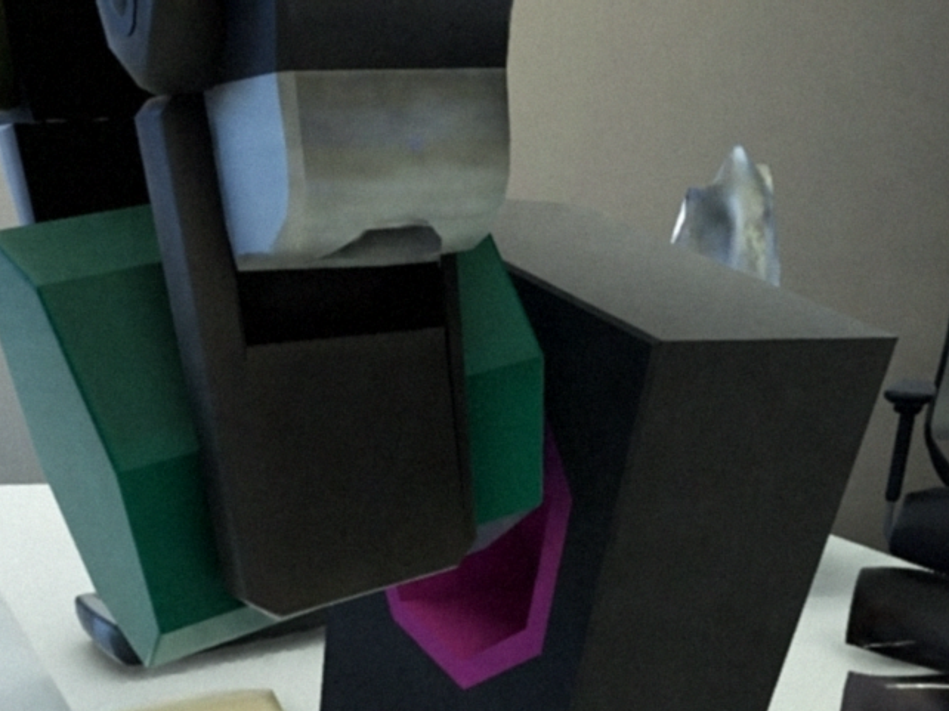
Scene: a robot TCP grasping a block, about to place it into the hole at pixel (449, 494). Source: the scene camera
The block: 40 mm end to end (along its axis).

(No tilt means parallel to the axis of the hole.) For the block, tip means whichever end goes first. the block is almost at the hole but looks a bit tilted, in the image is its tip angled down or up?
its tip is angled up.
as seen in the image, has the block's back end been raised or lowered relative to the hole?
it's been lowered.
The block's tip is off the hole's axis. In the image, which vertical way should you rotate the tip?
Down
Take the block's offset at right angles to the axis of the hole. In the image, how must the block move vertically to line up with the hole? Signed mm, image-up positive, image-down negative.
-14.5 mm
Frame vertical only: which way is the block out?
Toward the top
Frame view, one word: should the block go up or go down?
down
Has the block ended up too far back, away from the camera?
No
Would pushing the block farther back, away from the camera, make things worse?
No
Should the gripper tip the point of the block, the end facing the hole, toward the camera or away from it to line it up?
Away from it
